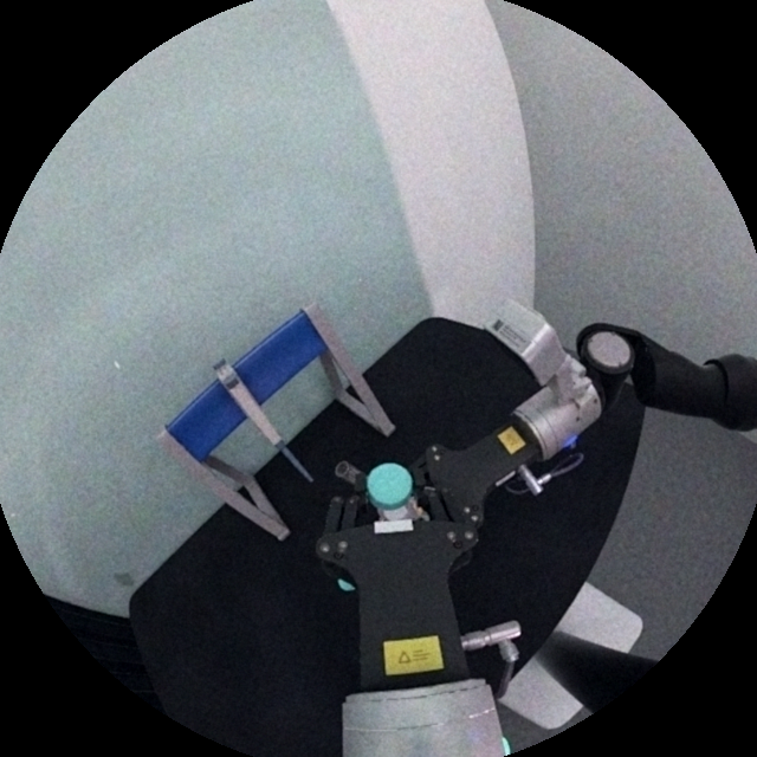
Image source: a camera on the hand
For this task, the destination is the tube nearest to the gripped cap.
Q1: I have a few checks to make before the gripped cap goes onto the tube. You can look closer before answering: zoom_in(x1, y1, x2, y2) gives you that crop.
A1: zoom_in(330, 440, 450, 560)
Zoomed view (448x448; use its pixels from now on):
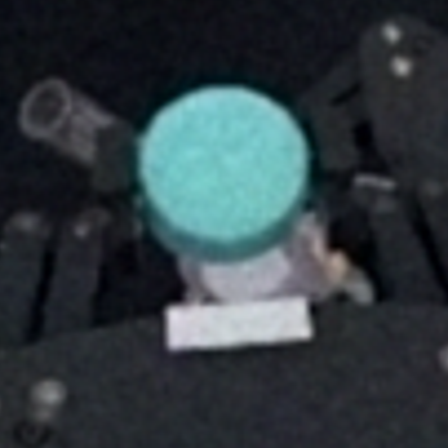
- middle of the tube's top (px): [238, 248]
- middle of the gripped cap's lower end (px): [222, 186]
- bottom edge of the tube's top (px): [239, 306]
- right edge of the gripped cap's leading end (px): [307, 183]
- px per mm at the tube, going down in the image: 4.1
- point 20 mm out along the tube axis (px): [216, 221]
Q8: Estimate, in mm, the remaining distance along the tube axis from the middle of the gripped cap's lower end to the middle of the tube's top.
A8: Unclear from this far: roughly 13 to 38 mm. A closer look would settle it.
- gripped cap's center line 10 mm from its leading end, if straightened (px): [210, 168]
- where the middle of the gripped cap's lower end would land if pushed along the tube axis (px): [256, 231]
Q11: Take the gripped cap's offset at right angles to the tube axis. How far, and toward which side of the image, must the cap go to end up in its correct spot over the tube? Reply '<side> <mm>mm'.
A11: left 4mm
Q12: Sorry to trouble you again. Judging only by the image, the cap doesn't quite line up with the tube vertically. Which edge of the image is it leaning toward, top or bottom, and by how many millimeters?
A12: Top, 4 mm
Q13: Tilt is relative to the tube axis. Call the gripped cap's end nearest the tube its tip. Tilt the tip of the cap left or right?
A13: Right
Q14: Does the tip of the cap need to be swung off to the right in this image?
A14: Yes.
